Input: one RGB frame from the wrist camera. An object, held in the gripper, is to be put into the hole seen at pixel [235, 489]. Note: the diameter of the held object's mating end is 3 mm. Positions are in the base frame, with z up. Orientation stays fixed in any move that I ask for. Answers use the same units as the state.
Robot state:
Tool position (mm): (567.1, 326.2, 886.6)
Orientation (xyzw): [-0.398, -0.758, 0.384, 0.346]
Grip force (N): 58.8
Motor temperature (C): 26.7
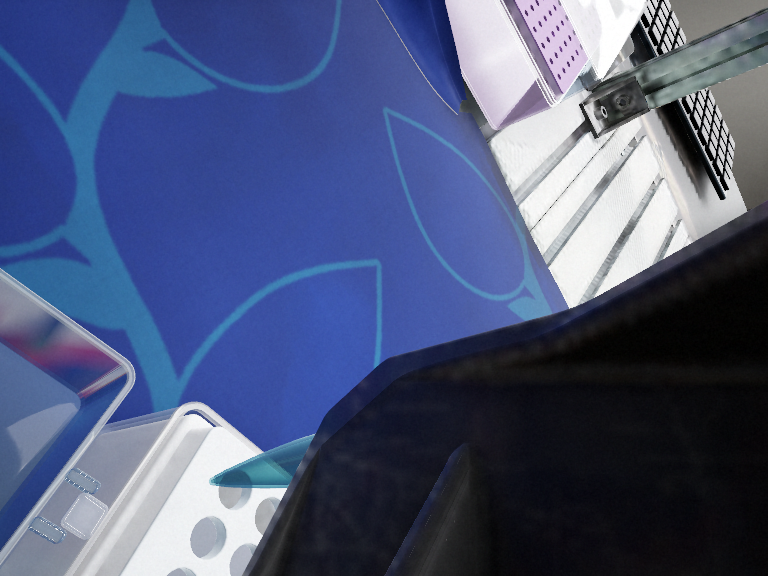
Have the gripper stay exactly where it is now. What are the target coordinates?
(567.1, 326.2, 886.6)
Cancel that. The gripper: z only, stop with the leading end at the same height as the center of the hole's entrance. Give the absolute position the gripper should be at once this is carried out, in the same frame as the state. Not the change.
(567.1, 326.2, 880.0)
